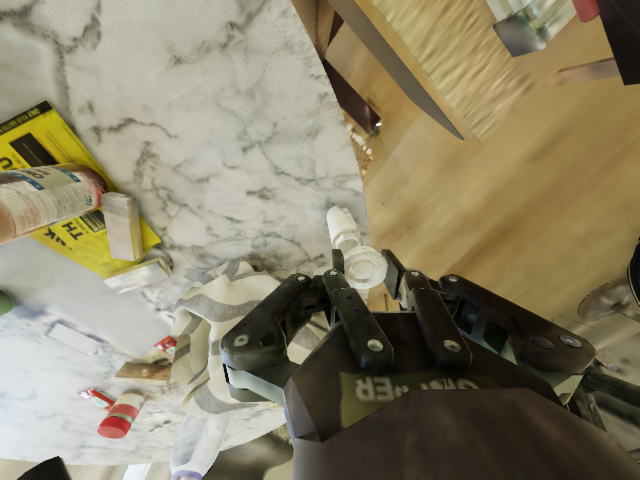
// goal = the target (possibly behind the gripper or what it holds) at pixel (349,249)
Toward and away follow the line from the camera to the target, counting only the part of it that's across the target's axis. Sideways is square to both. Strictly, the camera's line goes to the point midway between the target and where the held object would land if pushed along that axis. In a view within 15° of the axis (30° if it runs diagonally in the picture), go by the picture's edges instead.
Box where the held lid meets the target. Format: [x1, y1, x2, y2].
[300, 200, 400, 300]
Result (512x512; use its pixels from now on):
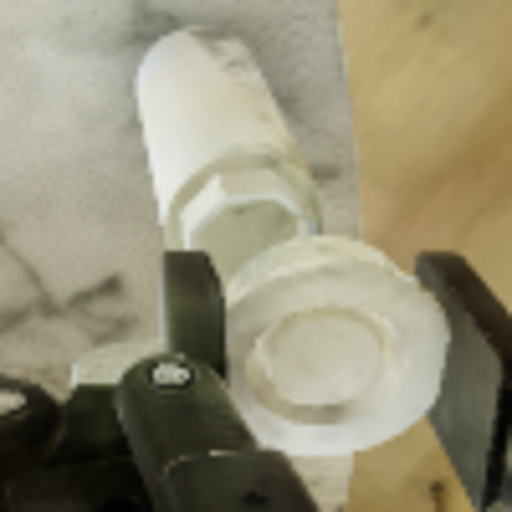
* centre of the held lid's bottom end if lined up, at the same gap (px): (276, 322)
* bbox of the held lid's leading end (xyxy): [218, 234, 409, 384]
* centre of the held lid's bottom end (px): (313, 313)
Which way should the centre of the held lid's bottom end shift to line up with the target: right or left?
left
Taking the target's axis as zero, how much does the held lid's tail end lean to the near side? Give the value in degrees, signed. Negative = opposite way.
-4.4
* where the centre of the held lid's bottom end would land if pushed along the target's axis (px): (285, 242)
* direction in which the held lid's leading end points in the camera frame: [0.01, -0.54, 0.84]
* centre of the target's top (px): (252, 251)
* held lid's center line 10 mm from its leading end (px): (324, 357)
